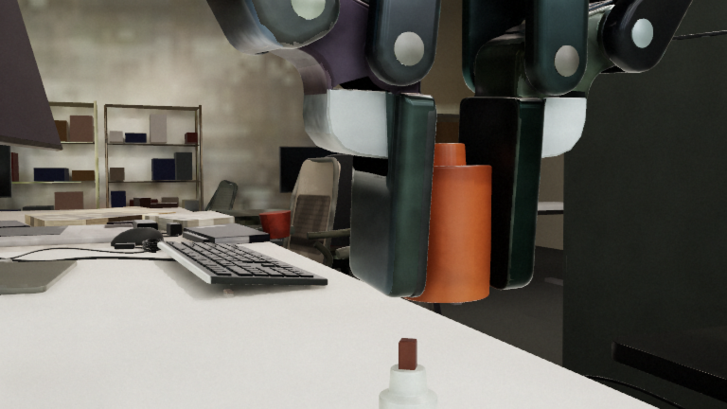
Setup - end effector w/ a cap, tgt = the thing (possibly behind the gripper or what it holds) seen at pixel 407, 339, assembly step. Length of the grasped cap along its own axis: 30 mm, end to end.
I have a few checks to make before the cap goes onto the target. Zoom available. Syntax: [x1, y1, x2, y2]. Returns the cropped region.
[320, 159, 570, 409]
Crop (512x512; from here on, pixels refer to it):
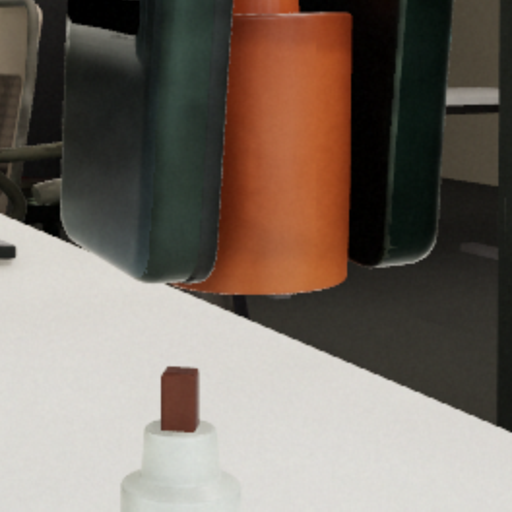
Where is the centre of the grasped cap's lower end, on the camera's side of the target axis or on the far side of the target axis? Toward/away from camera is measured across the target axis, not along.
camera's side
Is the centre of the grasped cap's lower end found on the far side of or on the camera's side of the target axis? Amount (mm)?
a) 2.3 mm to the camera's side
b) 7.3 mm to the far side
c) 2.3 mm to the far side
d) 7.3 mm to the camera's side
d
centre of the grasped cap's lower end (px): x=253, y=277
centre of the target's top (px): x=180, y=370
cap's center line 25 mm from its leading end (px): x=249, y=23
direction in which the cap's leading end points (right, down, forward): [0.02, 1.00, 0.05]
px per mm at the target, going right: 9.6
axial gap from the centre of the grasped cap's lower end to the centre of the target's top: 11.1 mm
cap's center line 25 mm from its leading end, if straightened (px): x=252, y=23
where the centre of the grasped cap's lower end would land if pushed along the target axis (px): x=253, y=389
